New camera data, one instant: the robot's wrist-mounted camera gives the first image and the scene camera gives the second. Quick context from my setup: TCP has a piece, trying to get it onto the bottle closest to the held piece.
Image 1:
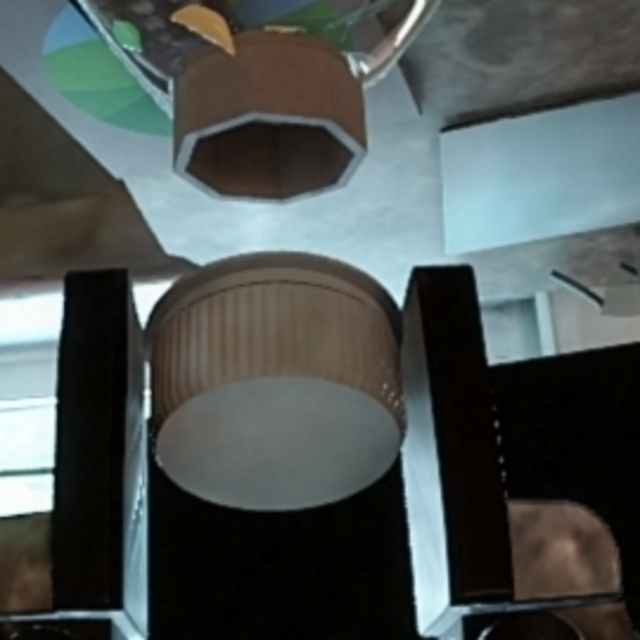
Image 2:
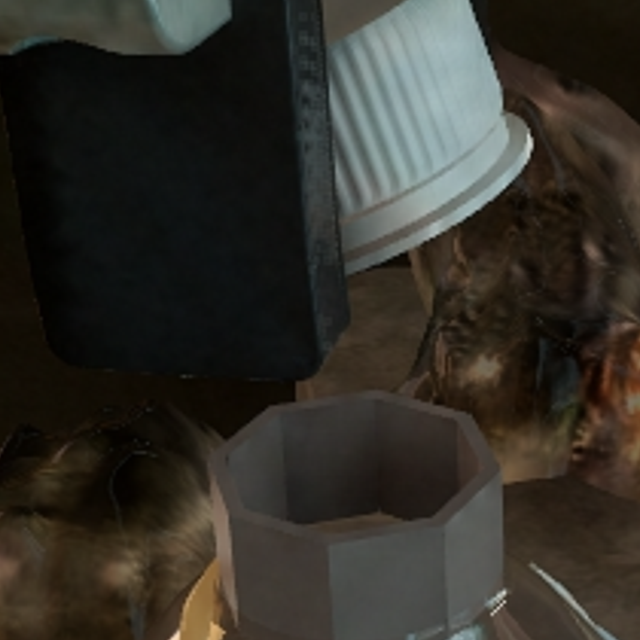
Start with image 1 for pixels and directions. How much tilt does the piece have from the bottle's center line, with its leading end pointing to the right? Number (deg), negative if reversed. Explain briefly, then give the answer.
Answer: Leading end at (273, 337)
10 mm back along its center line: (276, 407)
If it were straight, that would be at (276, 419)
The difference has a component of 0.8 px to the right
At about 8.84 px/mm, that's 0.8 / 8.84 = 0.1 mm
Its tail end leans asin(0.1 / 10) = 1° that way, so its leading end points to the left
=> -1

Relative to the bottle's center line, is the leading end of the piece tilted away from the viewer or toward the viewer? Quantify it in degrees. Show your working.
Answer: If it were straight, the piece would be seen about 70° from end-on
It's seen about 51° from end-on
Its tail end leans 70 - 51 = 19° toward the viewer, so its leading end points away from the viewer
=> 19° away
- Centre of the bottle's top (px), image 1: (269, 162)
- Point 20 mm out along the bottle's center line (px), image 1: (274, 312)
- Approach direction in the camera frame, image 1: [-0.03, -0.95, 0.32]
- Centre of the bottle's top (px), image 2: (353, 463)
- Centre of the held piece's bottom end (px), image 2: (345, 211)
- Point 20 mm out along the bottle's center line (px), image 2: (340, 243)
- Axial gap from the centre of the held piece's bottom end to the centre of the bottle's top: 22.9 mm
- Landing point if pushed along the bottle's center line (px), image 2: (359, 465)
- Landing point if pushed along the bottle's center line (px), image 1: (267, 164)
